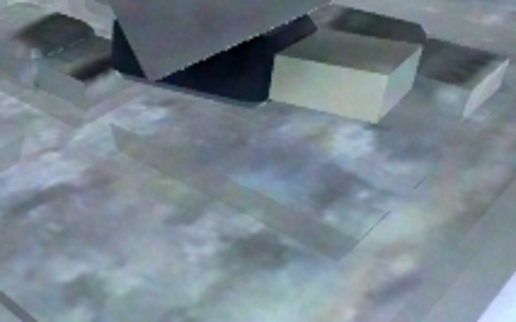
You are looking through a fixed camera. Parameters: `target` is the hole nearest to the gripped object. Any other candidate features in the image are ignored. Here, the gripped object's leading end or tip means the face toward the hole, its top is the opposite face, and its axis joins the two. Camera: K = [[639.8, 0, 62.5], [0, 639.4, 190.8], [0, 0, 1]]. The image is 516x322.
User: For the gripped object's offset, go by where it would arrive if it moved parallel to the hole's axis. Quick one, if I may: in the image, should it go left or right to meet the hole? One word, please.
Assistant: right
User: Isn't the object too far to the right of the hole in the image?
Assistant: No
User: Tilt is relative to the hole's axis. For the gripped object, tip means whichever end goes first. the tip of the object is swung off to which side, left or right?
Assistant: left
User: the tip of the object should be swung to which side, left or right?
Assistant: right
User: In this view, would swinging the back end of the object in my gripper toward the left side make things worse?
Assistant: No
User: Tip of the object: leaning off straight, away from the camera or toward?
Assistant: Toward
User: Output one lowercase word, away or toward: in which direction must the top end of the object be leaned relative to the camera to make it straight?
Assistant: toward
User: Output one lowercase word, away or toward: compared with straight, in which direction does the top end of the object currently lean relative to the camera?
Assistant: away
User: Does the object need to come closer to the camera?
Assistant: No.
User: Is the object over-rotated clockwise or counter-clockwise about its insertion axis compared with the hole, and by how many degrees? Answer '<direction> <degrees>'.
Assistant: counter-clockwise 9
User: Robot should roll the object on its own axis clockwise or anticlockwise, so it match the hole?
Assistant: clockwise
